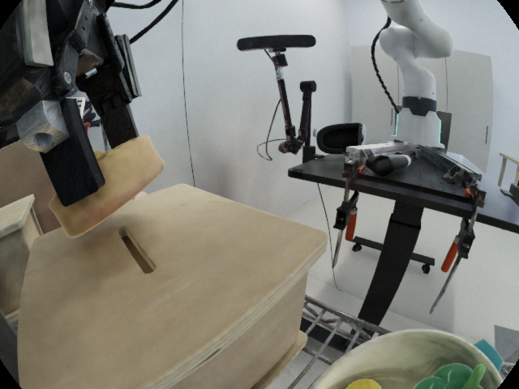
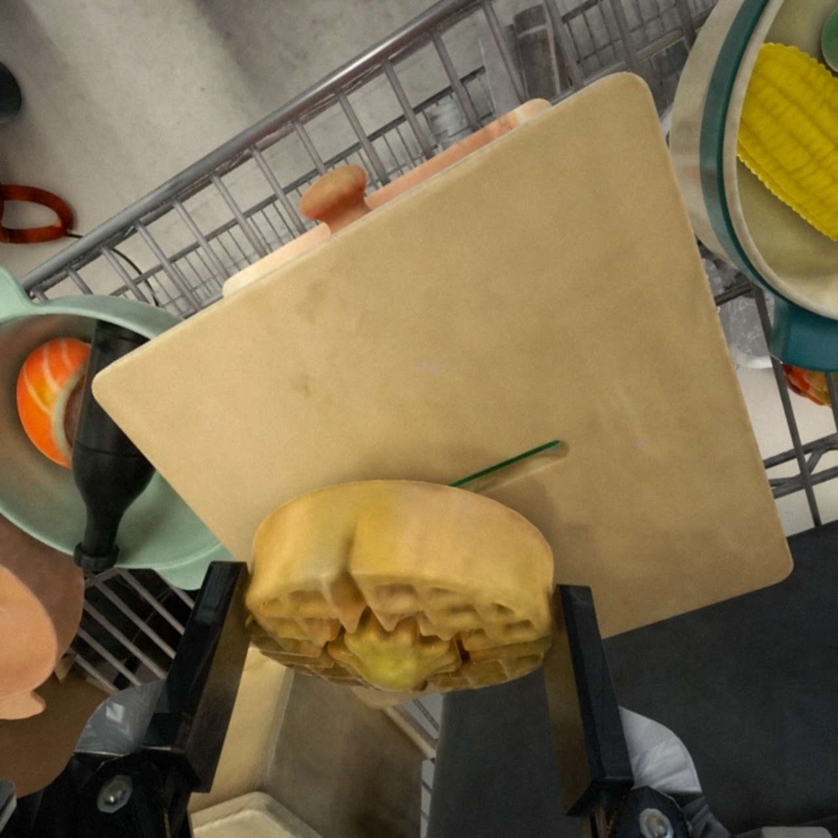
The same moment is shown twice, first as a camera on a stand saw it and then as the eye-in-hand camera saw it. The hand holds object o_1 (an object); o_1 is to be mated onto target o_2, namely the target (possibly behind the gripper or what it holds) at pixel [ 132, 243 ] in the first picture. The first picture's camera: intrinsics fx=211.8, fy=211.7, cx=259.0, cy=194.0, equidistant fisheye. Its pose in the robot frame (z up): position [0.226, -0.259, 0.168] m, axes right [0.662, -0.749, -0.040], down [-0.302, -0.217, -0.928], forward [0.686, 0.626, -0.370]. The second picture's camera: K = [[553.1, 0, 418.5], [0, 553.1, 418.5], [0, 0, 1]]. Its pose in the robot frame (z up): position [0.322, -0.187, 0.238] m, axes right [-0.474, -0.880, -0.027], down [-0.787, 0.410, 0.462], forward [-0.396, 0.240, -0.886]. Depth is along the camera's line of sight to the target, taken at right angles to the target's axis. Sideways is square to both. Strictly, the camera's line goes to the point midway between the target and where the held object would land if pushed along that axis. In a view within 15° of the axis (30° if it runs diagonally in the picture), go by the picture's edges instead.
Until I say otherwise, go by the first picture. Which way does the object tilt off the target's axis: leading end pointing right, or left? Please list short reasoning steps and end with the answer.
Leading end at (116, 199)
10 mm back along its center line: (107, 185)
If it were straight, that would be at (112, 183)
The difference has a component of 5.3 px left
At about 1.66 px/mm, that's 5.3 / 1.66 = 3.2 mm
Its rear end leans asin(3.2 / 10) = 19° that way, so its leading end points right
=> Right
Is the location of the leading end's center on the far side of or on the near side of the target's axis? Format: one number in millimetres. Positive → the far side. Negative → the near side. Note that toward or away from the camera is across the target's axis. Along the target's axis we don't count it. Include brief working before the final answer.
The first picture: leading end at (116, 199), target at (132, 243)
The second picture: leading end at (403, 558), target at (465, 487)
Let g be the gap along the axis, d the offset away from the first picture's camera, and s the offset to the right in the first picture
s ≈ -1.1 mm
In the first picture it looks 26.7 mm out along the axis: 0.88 g + 0.47 d = 26.7
In the second picture it looks -17.2 mm across the axis (right is positive): -0.97 d - 0.26 s = -17.2
Solving: g = 20.7 mm, d = 18.0 mm
=> 18.0
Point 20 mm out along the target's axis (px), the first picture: (121, 210)
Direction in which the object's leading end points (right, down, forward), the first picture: [0.38, 0.82, 0.43]
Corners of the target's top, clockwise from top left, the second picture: (76, 383), (643, 53), (799, 577), (371, 717)
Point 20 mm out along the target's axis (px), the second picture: (469, 534)
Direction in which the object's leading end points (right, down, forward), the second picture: [0.05, -0.74, 0.66]
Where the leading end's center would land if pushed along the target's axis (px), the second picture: (406, 509)
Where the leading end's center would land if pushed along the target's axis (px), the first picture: (125, 230)
